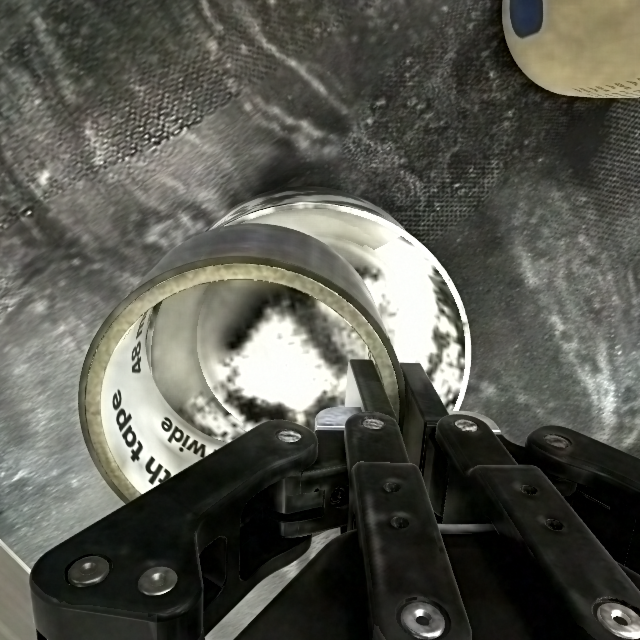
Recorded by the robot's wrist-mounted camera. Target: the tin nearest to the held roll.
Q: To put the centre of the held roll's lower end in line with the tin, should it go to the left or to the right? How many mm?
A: 19.0 mm right

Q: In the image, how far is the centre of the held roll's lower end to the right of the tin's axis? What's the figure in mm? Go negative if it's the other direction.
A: -19.0

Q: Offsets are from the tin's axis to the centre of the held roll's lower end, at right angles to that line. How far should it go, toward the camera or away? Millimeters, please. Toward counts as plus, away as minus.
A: -8.7 mm

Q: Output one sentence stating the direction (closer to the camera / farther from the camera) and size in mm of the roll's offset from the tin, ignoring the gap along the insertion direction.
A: The roll is 8.7 mm closer to the camera.

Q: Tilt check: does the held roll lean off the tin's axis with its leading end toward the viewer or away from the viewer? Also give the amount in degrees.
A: 0°

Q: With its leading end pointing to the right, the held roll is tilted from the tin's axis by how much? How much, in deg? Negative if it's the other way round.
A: 0

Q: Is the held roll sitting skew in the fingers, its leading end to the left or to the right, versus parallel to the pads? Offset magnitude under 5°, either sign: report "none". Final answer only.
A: none
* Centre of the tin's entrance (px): (309, 367)
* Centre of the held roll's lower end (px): (256, 349)
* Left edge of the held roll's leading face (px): (127, 345)
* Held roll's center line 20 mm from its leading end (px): (252, 373)
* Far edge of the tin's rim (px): (303, 501)
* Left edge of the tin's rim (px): (150, 362)
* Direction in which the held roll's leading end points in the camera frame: [-0.04, -0.32, 0.95]
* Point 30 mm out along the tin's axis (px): (312, 404)
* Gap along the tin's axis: 6.4 mm
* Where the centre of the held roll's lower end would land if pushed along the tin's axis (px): (257, 343)
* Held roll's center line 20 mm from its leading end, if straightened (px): (253, 372)
